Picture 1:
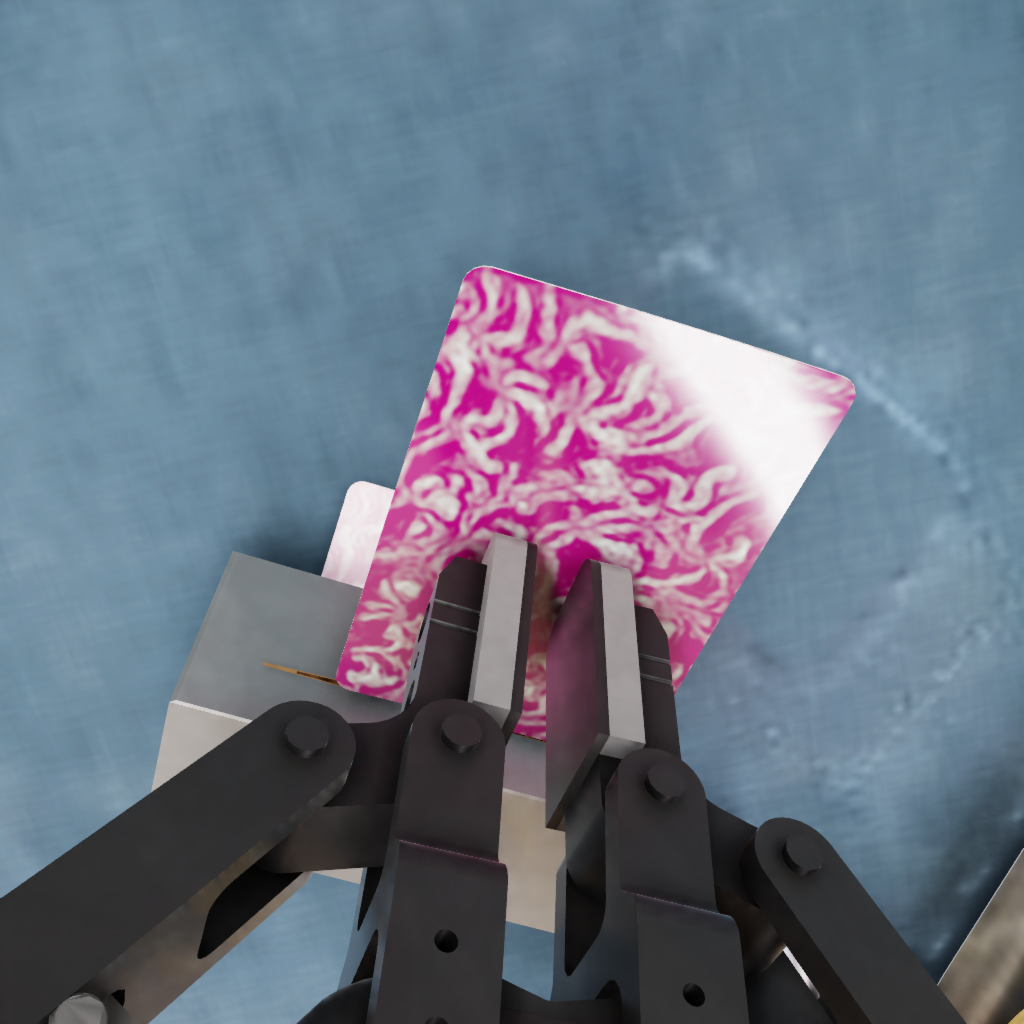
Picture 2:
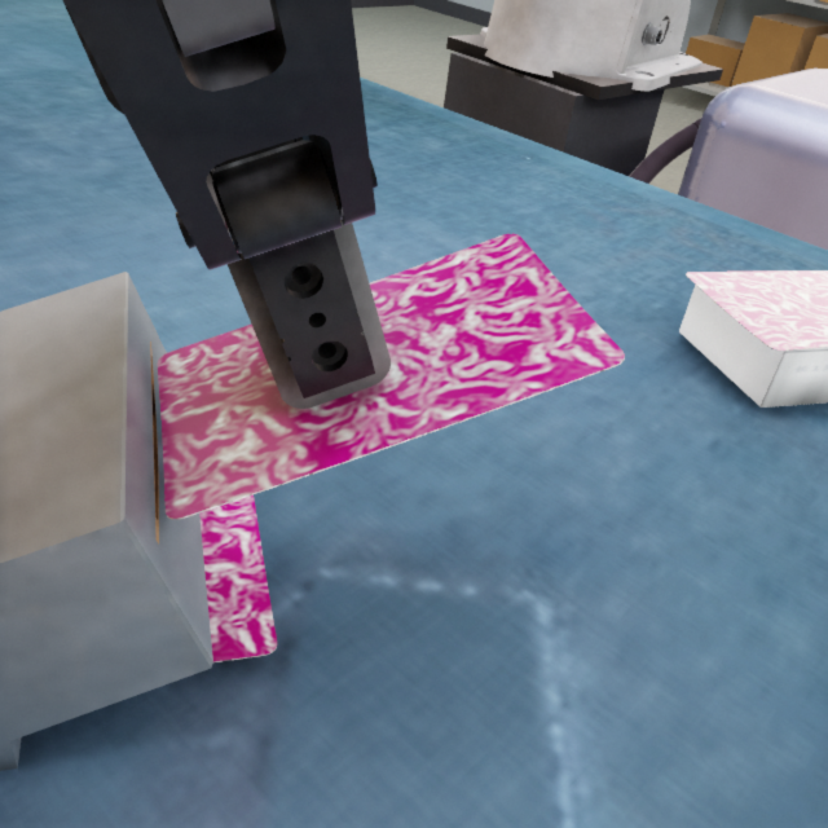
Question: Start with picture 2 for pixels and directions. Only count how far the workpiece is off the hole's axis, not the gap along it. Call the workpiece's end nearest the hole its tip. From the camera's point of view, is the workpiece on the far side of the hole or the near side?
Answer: The near side
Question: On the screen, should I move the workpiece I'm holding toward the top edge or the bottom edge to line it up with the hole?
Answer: top
